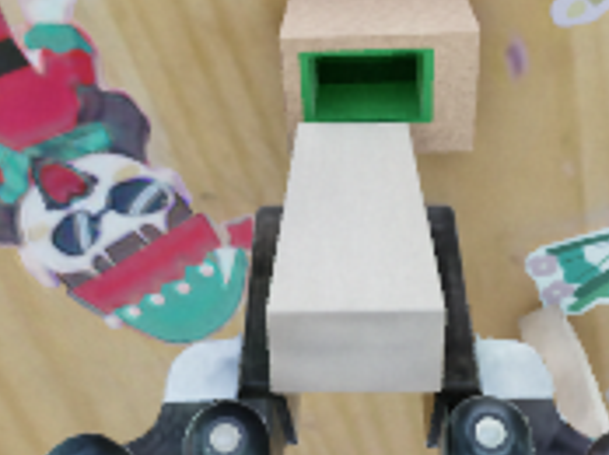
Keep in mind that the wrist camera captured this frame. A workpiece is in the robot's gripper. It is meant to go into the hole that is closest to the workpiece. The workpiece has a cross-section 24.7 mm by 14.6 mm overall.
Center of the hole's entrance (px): (367, 88)
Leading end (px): (352, 152)
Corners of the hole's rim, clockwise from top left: (308, 56), (424, 53), (423, 118), (312, 121)
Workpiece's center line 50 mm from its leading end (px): (355, 262)
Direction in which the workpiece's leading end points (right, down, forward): [0.00, -0.41, 0.91]
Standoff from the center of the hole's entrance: 7.7 mm
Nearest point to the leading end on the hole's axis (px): (367, 101)
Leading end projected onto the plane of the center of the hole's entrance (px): (353, 137)
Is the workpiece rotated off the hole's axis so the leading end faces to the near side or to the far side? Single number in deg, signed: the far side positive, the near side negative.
6
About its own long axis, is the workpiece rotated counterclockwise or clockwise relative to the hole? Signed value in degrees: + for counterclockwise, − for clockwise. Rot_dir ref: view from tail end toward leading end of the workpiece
-2
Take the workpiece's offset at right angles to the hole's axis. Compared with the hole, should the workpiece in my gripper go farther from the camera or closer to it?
It should go closer to the camera.
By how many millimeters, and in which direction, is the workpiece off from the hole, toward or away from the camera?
12.5 mm away from the camera
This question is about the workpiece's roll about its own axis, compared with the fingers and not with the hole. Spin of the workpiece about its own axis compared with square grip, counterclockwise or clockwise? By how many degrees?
Clockwise, 1°
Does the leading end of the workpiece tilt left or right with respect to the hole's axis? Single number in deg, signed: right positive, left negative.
-1
